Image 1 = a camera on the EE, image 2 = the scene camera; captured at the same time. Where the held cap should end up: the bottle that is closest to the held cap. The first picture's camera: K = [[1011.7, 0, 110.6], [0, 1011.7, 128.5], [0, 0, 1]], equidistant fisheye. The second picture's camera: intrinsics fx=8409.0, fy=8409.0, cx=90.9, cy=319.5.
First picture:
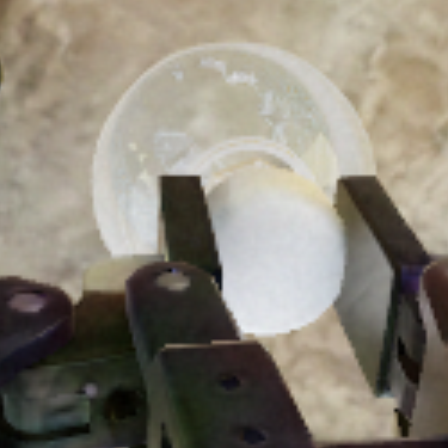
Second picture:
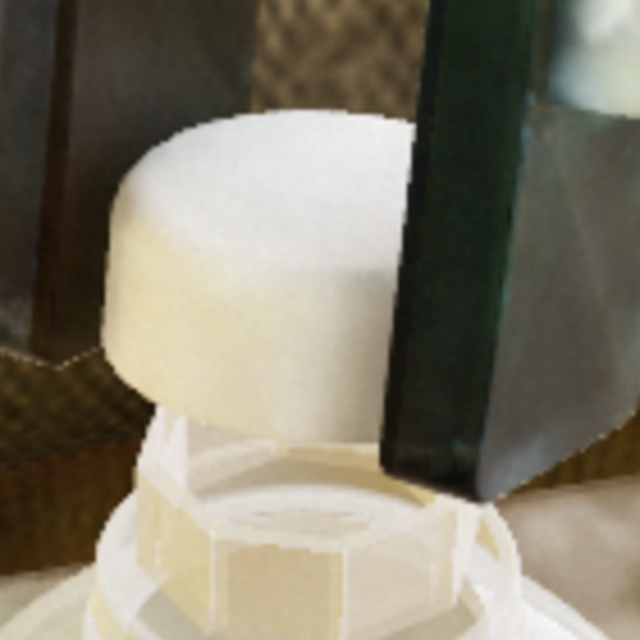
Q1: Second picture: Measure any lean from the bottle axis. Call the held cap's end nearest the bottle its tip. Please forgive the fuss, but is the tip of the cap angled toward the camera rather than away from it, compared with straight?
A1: Yes
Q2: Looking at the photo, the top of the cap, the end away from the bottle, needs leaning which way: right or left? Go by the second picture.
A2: left
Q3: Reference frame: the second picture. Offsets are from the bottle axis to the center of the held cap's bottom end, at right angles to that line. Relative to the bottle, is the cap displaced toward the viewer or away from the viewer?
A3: Away from the viewer
